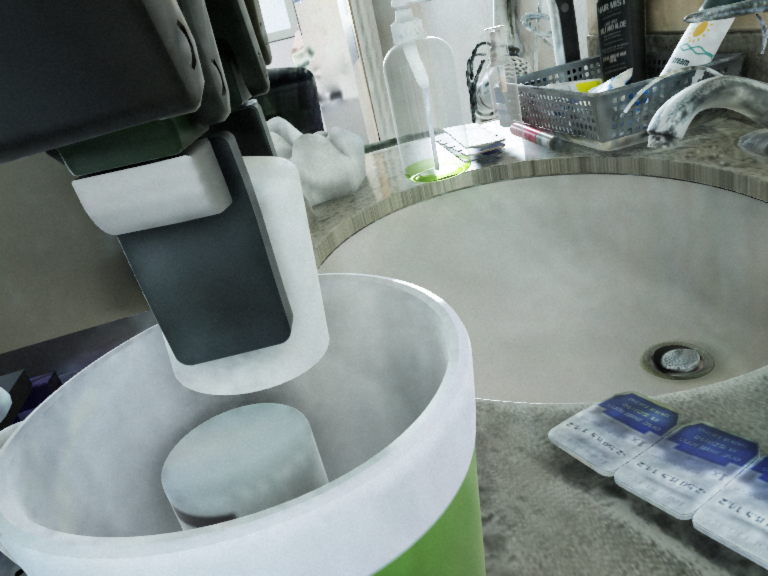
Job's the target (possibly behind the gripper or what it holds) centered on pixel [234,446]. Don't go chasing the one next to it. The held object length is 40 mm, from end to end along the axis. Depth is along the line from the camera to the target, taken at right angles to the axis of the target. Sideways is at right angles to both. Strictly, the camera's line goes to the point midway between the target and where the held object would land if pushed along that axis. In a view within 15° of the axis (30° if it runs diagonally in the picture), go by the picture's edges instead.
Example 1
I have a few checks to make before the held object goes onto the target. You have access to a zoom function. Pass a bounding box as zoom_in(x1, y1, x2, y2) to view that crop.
zoom_in(140, 186, 530, 576)
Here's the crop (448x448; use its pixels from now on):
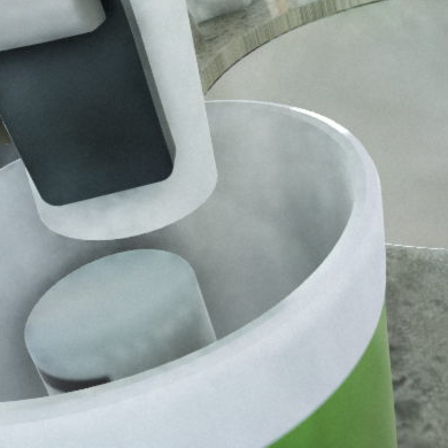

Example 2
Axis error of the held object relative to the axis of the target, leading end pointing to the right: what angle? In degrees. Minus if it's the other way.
-6

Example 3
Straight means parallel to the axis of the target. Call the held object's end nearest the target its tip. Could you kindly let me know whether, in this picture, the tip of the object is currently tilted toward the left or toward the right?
The tip is tilted toward the left.
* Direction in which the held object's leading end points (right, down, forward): [0.11, 0.91, 0.41]

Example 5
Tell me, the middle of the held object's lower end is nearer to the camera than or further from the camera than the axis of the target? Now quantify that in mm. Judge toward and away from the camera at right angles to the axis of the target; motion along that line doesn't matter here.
Further, 3 mm
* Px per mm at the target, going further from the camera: 2.8
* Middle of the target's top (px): [108, 299]
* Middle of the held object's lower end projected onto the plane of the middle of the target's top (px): [158, 270]
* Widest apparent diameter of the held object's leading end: 183 px
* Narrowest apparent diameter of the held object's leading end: 84 px

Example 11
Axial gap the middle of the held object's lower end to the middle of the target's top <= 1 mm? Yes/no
No
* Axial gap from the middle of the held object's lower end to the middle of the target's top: 19 mm
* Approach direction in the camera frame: [0.22, 0.89, 0.40]
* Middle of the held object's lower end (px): [129, 189]
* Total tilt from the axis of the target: 6 deg
